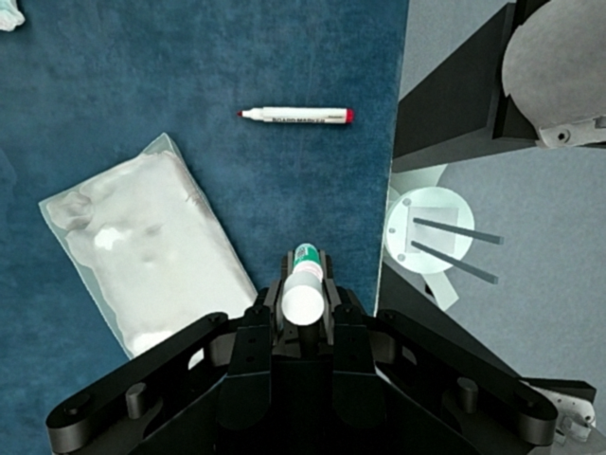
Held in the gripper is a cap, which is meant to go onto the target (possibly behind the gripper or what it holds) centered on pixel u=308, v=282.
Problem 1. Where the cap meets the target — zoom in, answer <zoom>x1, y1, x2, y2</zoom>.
<zoom>260, 240, 360, 340</zoom>
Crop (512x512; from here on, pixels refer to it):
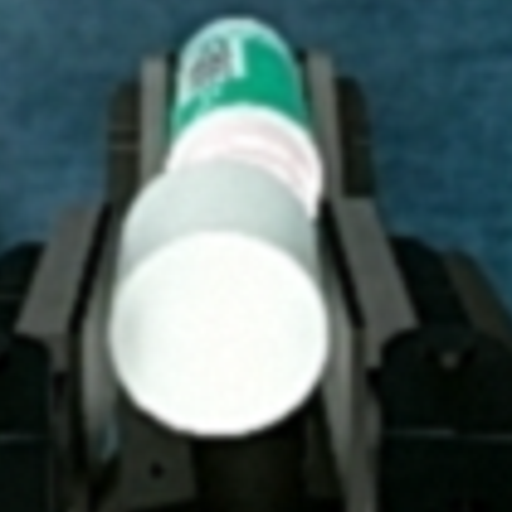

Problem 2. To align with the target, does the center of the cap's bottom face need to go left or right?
right

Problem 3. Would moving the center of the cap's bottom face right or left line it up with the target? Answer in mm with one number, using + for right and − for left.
4.1

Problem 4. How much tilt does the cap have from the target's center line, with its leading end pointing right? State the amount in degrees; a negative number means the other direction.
1

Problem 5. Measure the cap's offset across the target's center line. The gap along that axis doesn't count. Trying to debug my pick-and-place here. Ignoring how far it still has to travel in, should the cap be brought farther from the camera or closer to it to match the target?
Farther
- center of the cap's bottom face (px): [219, 249]
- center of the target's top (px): [246, 214]
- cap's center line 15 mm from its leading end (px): [218, 301]
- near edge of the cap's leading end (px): [213, 156]
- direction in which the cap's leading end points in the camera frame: [0.00, -0.17, 0.98]
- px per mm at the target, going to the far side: 6.2
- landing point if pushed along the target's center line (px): [217, 186]
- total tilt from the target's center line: 2°
